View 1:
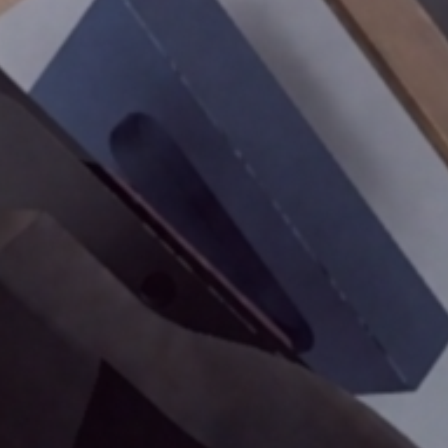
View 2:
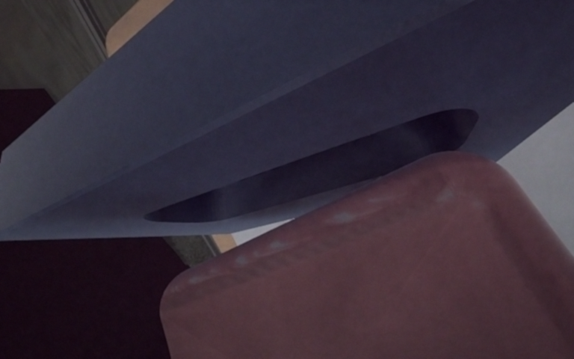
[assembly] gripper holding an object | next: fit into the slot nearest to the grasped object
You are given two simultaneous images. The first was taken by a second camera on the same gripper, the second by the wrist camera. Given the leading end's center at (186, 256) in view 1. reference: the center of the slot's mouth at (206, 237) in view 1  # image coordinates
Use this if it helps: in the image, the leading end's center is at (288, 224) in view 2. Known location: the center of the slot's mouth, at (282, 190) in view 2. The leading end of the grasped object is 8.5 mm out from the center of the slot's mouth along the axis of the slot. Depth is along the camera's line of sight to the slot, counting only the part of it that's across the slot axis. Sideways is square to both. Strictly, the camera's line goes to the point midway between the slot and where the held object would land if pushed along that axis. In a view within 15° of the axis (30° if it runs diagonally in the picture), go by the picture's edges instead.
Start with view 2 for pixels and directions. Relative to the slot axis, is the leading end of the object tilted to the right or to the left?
left
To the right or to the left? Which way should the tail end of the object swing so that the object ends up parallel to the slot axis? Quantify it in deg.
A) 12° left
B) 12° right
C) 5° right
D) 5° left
A
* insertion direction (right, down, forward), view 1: [0.67, -0.49, 0.56]
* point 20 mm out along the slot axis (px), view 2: (296, 276)
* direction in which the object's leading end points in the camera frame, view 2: [-0.37, -0.89, 0.28]
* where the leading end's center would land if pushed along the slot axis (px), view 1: (207, 238)
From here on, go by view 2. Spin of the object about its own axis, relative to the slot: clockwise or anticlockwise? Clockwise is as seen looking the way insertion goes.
anticlockwise
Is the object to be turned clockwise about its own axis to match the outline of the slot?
yes
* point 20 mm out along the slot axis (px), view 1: (156, 281)
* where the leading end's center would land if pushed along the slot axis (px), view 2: (282, 189)
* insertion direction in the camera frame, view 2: [-0.17, -0.94, 0.29]
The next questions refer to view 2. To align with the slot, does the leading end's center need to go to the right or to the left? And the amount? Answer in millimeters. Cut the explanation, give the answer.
0 mm
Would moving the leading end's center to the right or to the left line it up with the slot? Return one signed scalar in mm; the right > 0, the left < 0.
0
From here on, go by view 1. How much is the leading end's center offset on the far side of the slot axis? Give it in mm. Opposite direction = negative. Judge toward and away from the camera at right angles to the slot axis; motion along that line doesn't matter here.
0
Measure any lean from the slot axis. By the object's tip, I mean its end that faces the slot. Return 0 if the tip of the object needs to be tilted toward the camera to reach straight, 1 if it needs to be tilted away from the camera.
1
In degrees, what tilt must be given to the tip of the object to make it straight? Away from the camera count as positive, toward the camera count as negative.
+7°
